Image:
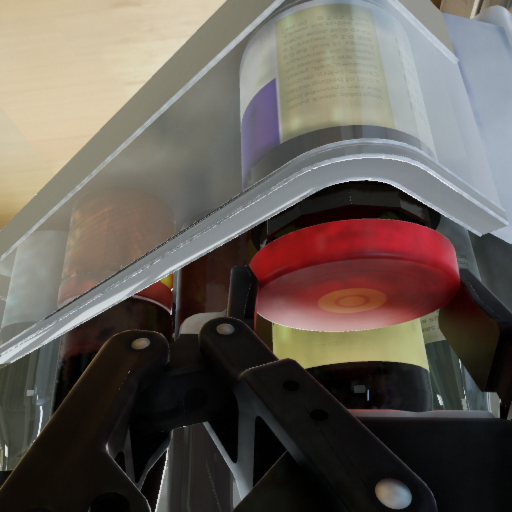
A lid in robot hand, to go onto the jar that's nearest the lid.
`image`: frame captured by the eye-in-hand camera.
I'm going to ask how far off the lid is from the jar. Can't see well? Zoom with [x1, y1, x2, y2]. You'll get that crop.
[200, 130, 500, 430]
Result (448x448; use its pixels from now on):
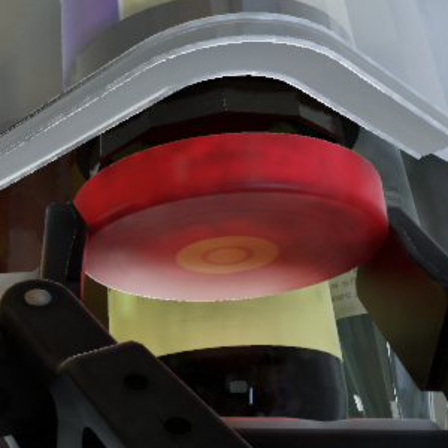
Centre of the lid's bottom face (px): [222, 207]
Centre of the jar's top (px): [218, 181]
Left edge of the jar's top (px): [92, 195]
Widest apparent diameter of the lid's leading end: 310 px
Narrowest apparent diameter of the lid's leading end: 127 px
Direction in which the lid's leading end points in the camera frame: [-0.01, -0.90, 0.44]
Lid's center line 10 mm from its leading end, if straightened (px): [227, 251]
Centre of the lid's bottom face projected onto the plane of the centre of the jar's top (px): [217, 168]
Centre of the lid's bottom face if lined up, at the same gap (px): [222, 218]

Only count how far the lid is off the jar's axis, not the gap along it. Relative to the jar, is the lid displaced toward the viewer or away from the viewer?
Toward the viewer

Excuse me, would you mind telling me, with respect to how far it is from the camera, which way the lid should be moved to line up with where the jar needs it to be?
Farther from the camera
